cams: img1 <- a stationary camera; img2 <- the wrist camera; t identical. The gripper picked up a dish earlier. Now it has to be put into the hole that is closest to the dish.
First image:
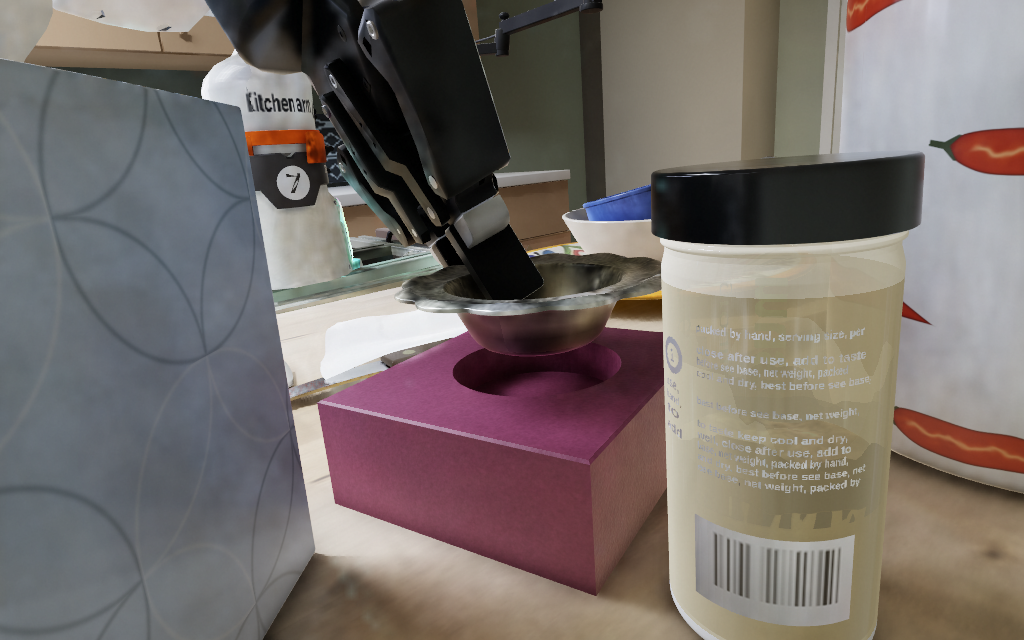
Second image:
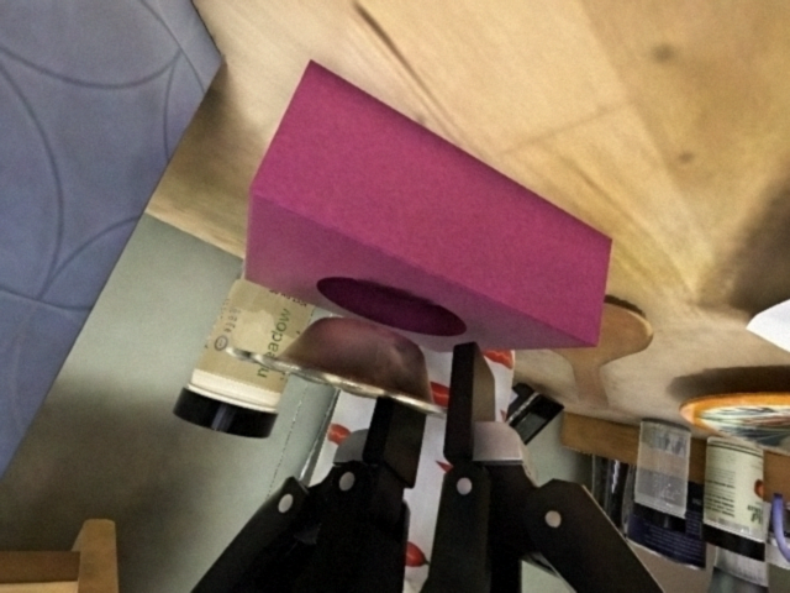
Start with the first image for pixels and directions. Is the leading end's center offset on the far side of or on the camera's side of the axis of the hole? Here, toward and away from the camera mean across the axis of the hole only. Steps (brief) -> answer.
The first image: leading end at (538, 341), hole at (536, 363)
The second image: leading end at (370, 332), hole at (390, 310)
Let g be the gap along the axis, d the offset away from the first image's camera, and s the offset to the right in the first image
s ≈ 1.5 mm
In the first image it looks 7.8 mm out along the axis: 0.94 g + 0.34 d = 7.8
In the second image it looks -4.7 mm across the axis (right is positive): 0.98 d + 0.21 s = -4.7
Solving: g = 10.1 mm, d = -5.1 mm
Answer: camera's side
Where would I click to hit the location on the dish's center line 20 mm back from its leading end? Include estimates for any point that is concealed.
(534, 285)
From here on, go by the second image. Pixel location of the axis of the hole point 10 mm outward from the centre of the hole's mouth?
(382, 334)
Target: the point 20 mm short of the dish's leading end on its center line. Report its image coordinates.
(355, 382)
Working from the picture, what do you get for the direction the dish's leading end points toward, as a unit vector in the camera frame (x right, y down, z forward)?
[0.27, -0.92, 0.29]
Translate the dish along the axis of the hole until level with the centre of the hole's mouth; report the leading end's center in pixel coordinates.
(378, 308)
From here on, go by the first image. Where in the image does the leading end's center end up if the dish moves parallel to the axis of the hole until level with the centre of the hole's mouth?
(540, 368)
